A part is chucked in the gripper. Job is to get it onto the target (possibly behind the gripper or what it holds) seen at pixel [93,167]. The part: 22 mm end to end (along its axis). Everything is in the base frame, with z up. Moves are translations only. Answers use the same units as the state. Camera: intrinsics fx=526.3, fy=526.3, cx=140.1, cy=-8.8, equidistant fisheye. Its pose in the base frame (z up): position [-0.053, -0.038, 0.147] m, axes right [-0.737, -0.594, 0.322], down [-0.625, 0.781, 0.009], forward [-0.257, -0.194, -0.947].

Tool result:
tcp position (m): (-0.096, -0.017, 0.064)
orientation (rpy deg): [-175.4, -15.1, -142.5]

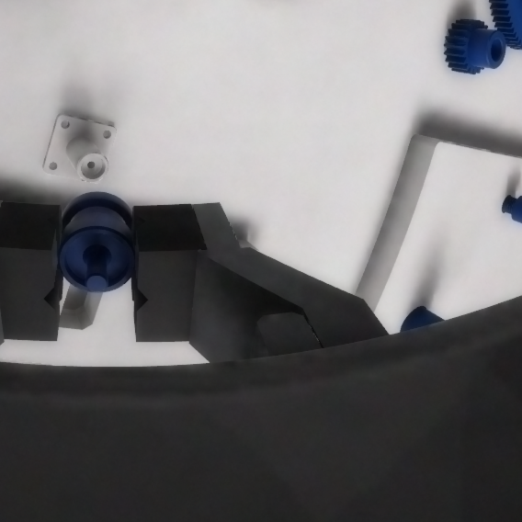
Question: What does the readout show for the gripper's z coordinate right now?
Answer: 0.064 m
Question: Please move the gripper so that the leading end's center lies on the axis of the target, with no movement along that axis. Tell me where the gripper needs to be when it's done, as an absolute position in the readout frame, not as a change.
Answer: (-0.102, -0.021, 0.064)
